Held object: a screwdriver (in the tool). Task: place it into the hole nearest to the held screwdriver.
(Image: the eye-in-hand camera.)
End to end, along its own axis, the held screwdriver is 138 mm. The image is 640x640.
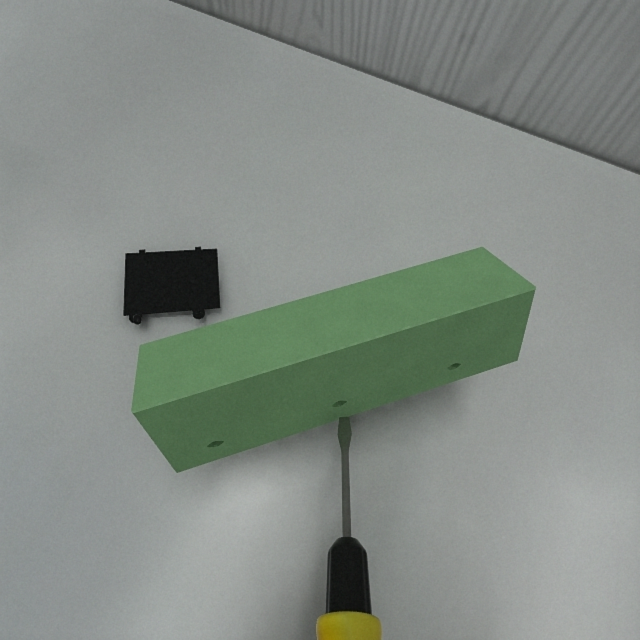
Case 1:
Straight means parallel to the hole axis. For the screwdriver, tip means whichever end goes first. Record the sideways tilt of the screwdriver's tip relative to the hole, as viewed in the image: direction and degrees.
Right, 17°
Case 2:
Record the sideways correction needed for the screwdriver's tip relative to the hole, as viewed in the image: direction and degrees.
Left, 17°
